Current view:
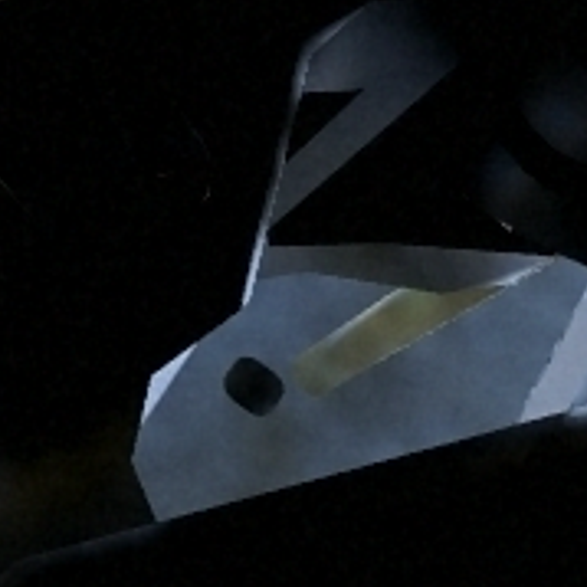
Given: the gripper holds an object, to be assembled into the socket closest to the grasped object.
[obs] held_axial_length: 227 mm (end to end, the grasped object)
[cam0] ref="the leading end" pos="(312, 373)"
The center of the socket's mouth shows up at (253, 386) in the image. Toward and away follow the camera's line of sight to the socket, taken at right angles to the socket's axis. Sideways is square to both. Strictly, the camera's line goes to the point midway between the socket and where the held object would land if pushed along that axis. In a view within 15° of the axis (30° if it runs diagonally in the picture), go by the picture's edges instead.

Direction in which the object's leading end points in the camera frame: [-0.46, 0.33, 0.83]
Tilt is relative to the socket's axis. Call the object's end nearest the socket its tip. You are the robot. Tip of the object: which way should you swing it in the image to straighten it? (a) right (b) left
a
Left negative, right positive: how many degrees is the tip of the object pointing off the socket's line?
-9.6°
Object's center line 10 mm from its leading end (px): (364, 341)
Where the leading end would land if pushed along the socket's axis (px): (292, 396)
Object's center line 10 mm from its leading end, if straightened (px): (357, 321)
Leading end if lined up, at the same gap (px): (272, 363)
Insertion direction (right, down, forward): [-0.39, 0.50, 0.77]
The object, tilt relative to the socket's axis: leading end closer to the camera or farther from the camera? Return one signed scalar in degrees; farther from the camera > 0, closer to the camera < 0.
5.7
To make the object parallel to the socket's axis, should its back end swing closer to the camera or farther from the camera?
Farther
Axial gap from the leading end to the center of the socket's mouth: 0.45 cm
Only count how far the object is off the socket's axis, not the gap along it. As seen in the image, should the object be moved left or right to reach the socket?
Left
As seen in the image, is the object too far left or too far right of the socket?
Too far right
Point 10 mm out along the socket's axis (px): (296, 335)
